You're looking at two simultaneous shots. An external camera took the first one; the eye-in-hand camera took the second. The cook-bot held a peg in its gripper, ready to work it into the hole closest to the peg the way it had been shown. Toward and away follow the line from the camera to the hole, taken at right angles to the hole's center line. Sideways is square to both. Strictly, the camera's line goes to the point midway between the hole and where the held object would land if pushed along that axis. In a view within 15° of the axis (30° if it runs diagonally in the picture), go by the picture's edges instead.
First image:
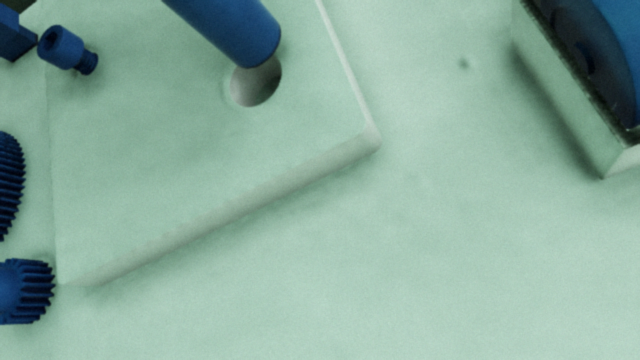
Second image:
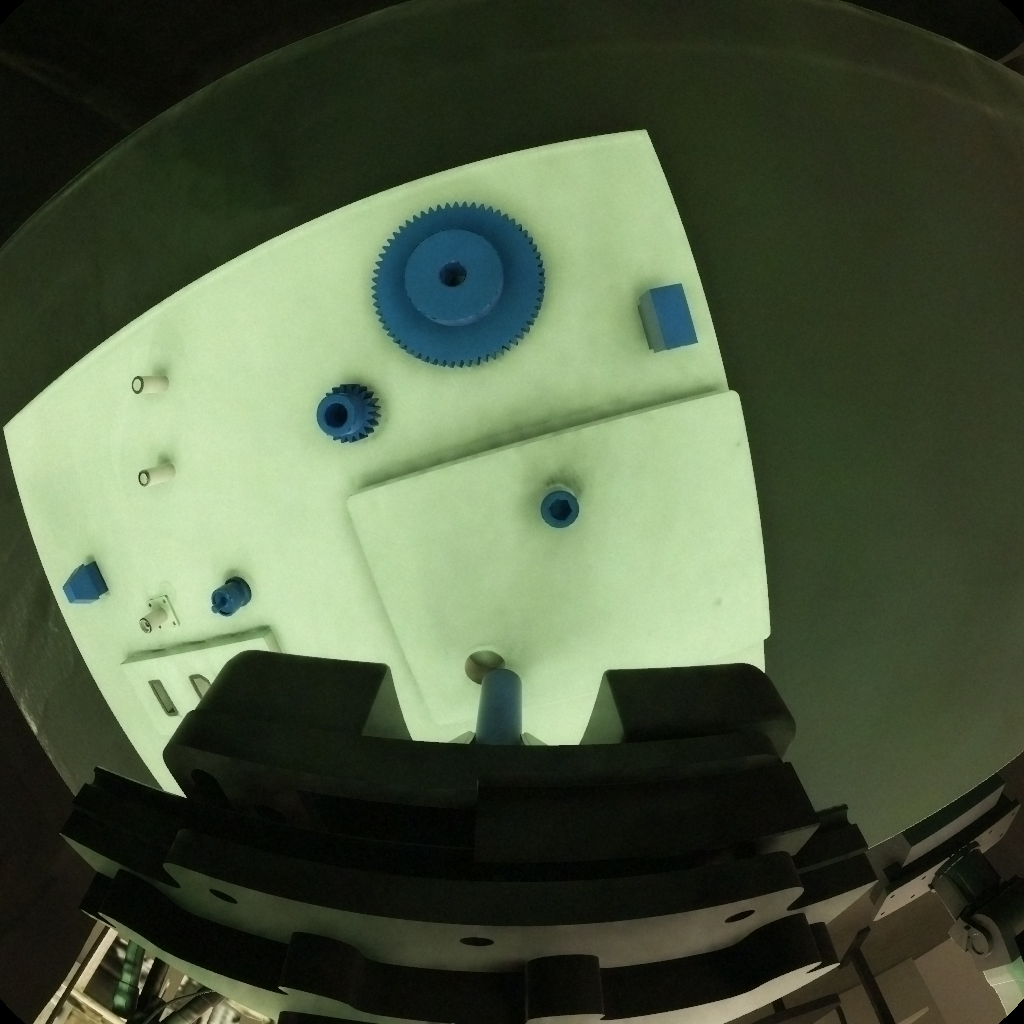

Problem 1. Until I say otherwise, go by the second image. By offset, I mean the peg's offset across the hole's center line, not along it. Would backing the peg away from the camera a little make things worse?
Yes
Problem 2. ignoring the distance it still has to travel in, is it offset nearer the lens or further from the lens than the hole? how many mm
further from the lens, 3.4 mm
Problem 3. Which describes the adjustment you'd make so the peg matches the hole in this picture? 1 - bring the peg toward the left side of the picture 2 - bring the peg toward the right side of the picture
1
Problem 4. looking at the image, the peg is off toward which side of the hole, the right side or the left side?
the right side
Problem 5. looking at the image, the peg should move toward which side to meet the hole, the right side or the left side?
the left side
